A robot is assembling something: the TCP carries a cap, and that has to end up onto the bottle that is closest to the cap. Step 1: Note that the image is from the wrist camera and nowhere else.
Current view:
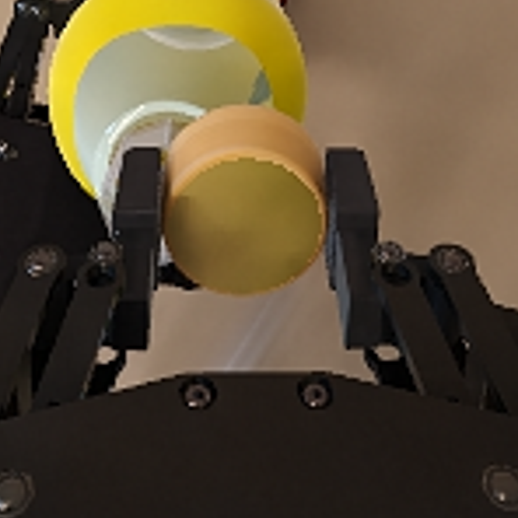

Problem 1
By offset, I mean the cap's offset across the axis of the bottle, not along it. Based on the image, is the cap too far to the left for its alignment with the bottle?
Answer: No
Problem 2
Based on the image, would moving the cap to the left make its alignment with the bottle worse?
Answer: No
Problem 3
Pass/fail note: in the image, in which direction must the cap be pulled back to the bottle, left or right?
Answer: Left
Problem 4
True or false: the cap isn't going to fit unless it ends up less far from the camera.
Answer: False
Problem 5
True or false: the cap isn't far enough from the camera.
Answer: True
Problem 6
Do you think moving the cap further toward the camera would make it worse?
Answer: Yes
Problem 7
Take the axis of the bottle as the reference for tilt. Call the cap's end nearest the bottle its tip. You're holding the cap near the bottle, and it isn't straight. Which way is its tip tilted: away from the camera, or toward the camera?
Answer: toward
